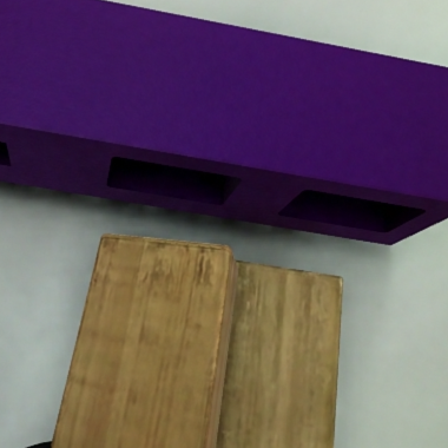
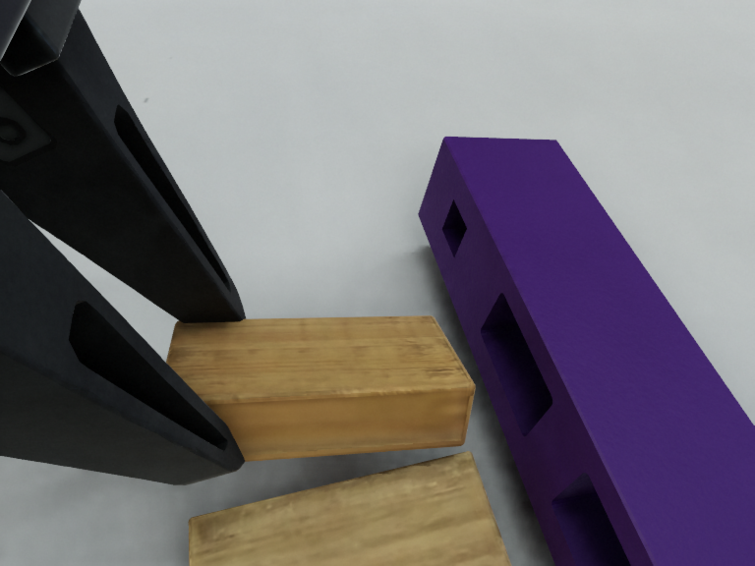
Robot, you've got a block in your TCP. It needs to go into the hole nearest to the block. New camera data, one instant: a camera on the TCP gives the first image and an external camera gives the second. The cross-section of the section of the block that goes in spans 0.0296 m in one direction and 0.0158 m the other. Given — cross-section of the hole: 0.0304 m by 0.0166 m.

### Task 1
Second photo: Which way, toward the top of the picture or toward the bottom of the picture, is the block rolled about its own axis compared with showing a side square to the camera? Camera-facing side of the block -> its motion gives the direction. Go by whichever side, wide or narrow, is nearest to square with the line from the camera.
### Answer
down

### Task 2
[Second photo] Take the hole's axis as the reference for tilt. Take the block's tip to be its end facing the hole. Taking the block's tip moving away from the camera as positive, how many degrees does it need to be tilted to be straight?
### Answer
4°

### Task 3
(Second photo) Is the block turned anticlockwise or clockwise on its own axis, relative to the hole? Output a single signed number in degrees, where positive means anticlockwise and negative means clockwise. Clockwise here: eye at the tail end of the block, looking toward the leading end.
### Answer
+24

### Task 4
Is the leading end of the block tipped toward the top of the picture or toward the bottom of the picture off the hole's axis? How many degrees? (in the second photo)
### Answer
3° down

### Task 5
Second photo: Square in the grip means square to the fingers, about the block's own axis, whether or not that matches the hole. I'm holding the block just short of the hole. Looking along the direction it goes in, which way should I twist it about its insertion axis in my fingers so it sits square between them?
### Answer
Clockwise

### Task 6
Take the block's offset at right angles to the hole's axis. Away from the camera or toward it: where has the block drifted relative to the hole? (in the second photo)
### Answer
Toward it
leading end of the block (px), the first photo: (171, 249)
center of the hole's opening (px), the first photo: (171, 182)
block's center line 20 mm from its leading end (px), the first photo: (154, 337)
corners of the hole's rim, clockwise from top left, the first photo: (112, 155), (243, 178), (221, 205), (106, 186)
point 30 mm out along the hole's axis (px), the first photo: (158, 305)
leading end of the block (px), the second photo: (449, 375)
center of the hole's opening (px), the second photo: (512, 362)
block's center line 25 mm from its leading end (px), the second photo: (338, 380)
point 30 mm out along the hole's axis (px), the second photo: (391, 374)
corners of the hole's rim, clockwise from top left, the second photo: (502, 290), (554, 402), (523, 438), (479, 331)
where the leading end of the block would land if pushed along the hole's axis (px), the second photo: (514, 369)
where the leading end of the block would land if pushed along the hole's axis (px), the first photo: (177, 184)

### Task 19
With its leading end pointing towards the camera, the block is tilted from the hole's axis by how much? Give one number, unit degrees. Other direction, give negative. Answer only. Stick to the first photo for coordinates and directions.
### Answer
+1

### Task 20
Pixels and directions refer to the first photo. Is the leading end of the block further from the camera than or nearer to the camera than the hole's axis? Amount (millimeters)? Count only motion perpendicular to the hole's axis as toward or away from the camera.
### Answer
0 mm

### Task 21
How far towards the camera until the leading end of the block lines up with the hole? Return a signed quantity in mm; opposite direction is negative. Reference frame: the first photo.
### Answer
0
